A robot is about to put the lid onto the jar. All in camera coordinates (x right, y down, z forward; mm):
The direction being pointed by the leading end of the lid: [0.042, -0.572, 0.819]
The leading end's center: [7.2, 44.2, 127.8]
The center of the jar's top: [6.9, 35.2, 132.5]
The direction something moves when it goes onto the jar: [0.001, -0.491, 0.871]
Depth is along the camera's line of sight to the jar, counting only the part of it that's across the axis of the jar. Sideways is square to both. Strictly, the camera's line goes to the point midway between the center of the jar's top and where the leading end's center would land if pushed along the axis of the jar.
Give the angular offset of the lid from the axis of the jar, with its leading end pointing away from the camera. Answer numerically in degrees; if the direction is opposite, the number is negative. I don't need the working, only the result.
-5.3
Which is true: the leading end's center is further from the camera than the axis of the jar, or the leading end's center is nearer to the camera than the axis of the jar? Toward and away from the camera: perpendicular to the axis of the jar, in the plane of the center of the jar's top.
Further
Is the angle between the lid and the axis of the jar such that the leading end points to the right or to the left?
Right
